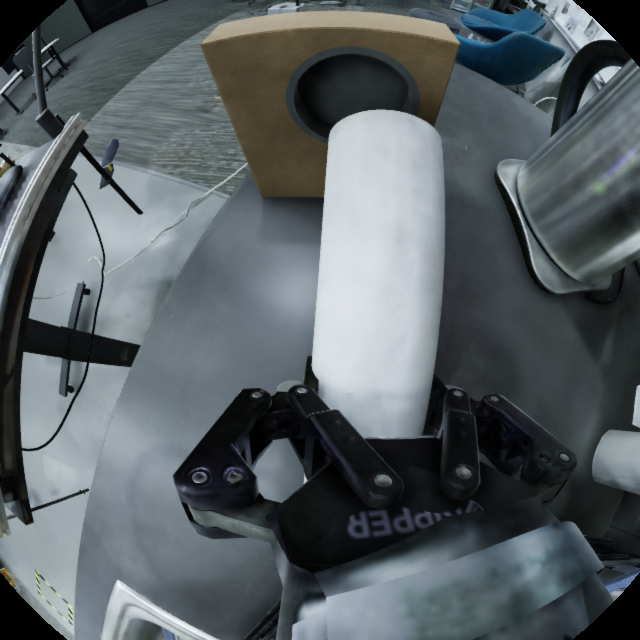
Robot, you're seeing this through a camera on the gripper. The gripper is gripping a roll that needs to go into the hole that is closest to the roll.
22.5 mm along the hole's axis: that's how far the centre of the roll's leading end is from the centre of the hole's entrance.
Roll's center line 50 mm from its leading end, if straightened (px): (389, 211)
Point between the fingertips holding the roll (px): (364, 370)
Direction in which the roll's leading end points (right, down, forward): [0.07, -0.99, -0.08]

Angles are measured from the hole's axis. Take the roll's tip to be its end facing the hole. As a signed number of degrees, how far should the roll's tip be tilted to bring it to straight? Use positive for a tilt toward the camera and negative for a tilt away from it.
-15°

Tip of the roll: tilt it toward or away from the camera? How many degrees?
Away, 15°
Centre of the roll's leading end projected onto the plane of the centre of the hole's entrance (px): (383, 119)

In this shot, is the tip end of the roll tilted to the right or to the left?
It's tilted to the right.

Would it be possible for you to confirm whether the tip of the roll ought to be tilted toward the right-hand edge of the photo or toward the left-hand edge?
It ought to be tilted toward the left-hand edge.

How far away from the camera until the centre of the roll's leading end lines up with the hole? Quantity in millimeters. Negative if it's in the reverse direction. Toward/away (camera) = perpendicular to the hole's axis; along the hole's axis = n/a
-13
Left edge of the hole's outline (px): (294, 107)
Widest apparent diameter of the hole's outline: 118 px
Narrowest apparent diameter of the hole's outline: 89 px

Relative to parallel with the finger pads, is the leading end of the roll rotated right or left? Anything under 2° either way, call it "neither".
neither
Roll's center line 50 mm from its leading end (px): (383, 221)
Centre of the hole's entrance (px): (352, 103)
